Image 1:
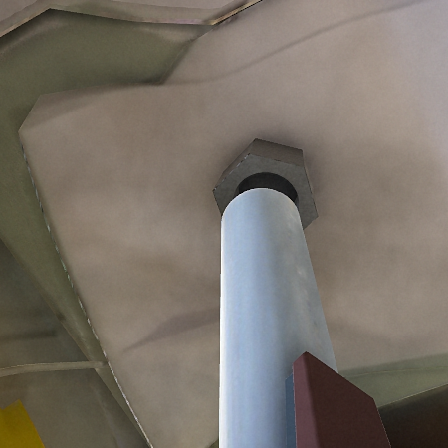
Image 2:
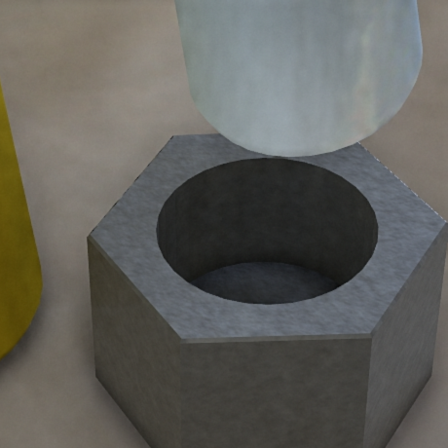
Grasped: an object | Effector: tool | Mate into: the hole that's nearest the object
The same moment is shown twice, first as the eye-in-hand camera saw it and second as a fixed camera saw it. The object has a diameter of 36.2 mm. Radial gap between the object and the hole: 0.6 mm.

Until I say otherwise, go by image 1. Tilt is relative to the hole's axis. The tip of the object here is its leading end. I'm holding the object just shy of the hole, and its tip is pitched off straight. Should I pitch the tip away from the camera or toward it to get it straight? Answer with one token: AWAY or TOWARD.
AWAY

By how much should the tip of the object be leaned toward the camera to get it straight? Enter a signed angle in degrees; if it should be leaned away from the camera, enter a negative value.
-5°

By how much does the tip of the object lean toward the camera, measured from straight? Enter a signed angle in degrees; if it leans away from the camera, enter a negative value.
5°

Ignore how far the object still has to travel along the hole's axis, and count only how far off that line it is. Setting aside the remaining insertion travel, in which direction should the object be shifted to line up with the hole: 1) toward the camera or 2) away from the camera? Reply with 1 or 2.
2

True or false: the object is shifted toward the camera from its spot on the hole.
True

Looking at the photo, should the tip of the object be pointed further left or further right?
It should be pointed further right.

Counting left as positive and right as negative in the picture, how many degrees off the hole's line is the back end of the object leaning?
-9°

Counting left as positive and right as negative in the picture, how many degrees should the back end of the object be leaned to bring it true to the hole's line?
9°

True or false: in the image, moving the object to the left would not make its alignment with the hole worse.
False

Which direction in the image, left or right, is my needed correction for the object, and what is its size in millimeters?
Right, 1.2 mm
